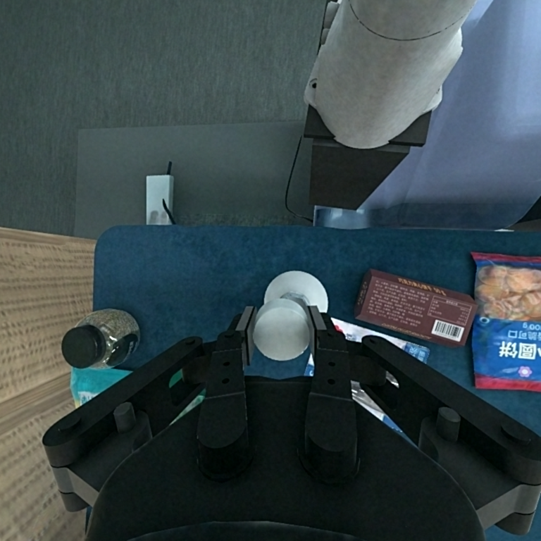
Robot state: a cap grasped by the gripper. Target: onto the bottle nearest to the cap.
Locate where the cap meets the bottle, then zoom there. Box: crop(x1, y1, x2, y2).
crop(230, 270, 330, 370)
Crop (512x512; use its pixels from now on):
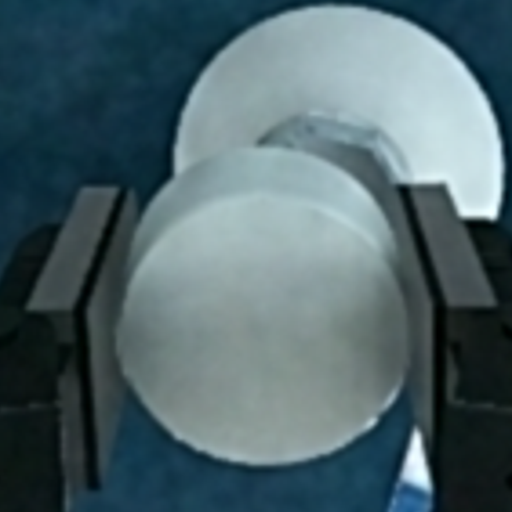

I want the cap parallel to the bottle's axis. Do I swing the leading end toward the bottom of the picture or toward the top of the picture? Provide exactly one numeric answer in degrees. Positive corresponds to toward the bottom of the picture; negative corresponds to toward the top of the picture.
9.6

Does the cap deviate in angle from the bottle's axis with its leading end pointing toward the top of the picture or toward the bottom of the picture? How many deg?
up, 9.6°

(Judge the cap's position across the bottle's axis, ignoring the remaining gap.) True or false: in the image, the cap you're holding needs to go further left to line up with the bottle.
False

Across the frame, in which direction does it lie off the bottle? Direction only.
left

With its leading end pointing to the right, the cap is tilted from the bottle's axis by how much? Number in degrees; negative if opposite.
-6.3

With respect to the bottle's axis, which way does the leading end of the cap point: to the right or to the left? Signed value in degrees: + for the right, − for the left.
-6.3
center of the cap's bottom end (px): (263, 274)
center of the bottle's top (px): (321, 214)
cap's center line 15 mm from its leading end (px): (263, 327)
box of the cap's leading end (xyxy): [129, 146, 399, 397]
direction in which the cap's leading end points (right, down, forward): [0.05, -0.19, 0.98]
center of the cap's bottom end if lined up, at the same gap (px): (305, 274)
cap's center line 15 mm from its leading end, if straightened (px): (250, 306)
